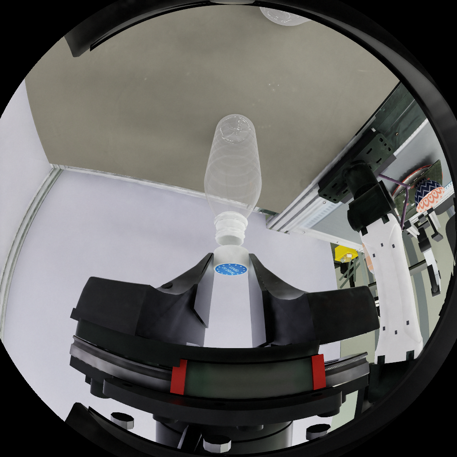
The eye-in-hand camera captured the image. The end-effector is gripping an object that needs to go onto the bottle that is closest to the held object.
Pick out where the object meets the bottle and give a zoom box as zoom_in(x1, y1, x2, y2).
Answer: zoom_in(180, 210, 280, 310)
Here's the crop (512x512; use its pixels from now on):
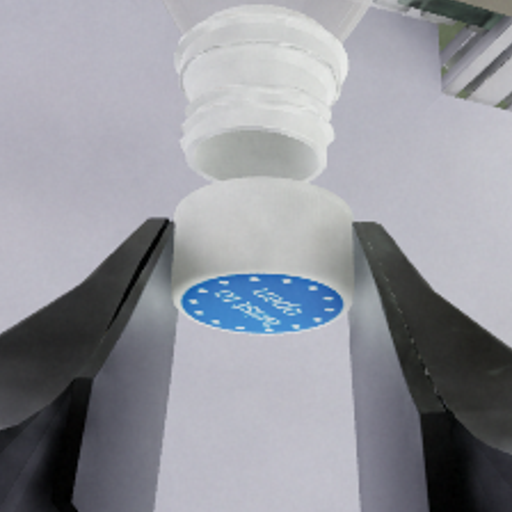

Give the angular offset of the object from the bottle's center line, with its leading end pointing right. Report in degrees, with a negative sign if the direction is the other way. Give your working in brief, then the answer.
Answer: Leading end at (263, 221)
10 mm back along its center line: (262, 275)
If it were straight, that would be at (260, 276)
The difference has a component of 1.8 px right
At about 6.09 px/mm, that's 1.8 / 6.09 = 0.3 mm
Its tail end leans asin(0.3 / 10) = 2° that way, so its leading end points left
Answer: -2

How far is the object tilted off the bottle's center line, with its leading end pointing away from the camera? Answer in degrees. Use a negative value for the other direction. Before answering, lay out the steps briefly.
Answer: If it were straight, the object would be seen about 67° from end-on
It's seen about 63° from end-on
Its tail end leans 67 - 63 = 4° toward the camera, so its leading end points away from the camera
Answer: +4
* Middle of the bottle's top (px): (255, 161)
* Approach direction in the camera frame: [0.06, -0.86, 0.51]
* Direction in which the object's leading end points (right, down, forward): [0.03, -0.81, 0.58]
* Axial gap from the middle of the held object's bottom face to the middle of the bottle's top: 11.1 mm
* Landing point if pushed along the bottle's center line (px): (266, 162)
